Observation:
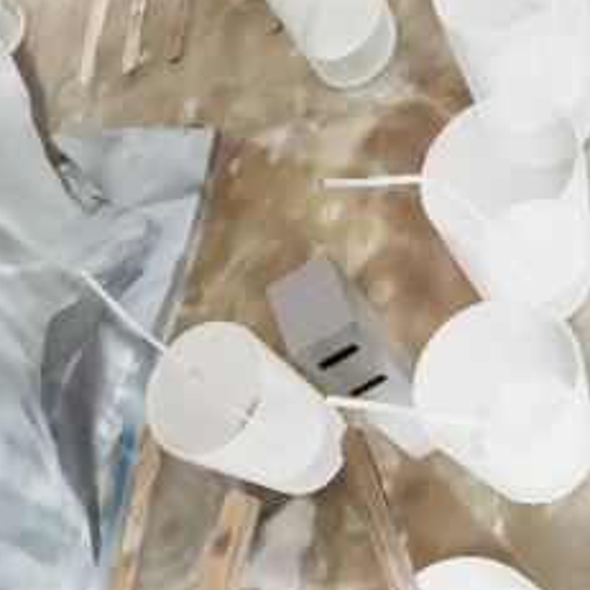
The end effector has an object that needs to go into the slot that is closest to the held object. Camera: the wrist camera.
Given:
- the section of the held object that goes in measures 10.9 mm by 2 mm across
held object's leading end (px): (347, 429)
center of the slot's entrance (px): (338, 357)
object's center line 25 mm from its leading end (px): (371, 498)
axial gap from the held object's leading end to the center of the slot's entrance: 23.2 mm
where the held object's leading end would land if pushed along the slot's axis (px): (325, 369)
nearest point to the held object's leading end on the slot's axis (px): (361, 417)

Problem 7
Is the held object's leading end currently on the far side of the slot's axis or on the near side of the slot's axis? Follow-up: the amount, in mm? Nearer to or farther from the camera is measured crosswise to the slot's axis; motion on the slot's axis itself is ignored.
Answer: 4.0 mm to the far side

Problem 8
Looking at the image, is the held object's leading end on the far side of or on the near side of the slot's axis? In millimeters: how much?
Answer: 4.0 mm to the far side

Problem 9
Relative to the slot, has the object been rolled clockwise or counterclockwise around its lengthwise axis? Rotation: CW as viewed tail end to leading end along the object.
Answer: counterclockwise

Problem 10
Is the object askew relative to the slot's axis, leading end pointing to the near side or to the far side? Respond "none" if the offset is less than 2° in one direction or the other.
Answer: none

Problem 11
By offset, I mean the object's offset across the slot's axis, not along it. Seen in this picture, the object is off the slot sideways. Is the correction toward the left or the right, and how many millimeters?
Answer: Toward the right, 5.4 mm

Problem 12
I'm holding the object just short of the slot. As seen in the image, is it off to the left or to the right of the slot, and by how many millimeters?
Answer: To the left, 5.4 mm
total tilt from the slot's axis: 1°
